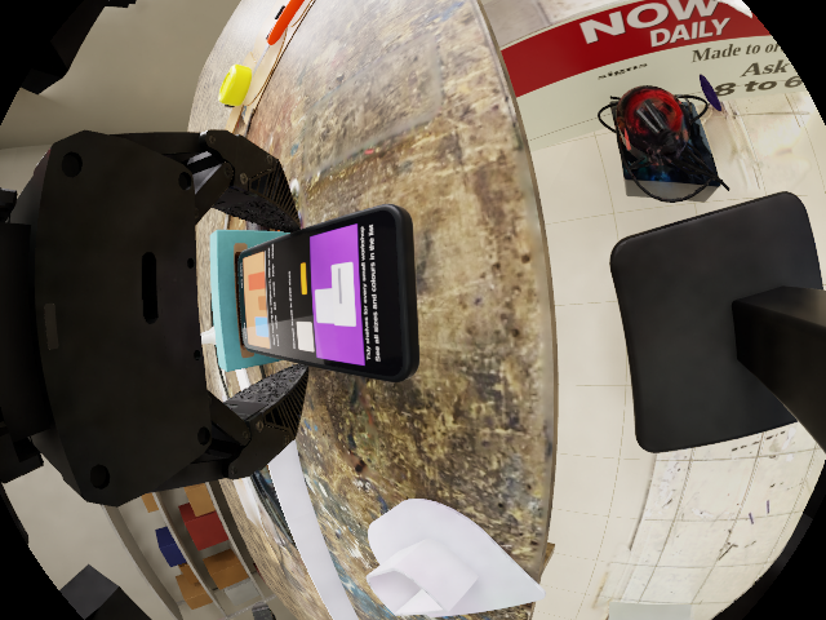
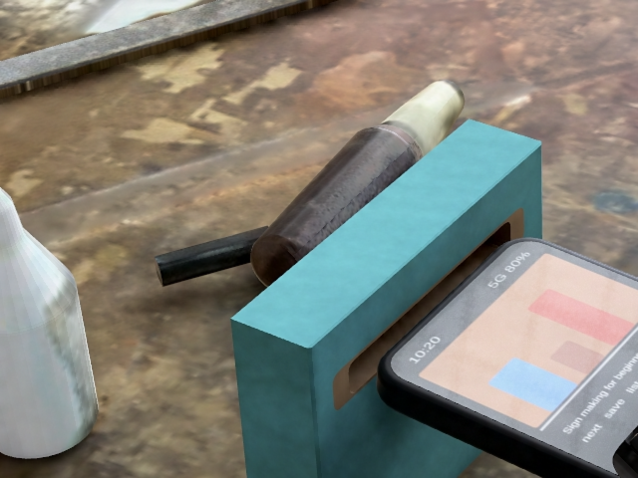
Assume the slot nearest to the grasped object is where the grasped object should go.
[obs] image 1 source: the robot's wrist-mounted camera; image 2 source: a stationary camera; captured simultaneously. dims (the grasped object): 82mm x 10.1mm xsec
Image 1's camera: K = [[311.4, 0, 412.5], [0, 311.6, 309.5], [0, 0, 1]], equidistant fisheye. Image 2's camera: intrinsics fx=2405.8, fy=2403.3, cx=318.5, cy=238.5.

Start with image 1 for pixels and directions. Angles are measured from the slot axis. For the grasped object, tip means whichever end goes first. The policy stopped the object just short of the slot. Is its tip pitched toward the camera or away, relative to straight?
Its tip is pitched toward the camera.
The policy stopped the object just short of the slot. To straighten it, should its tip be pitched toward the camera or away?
Its tip should be pitched away from the camera.
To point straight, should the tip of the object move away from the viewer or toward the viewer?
away
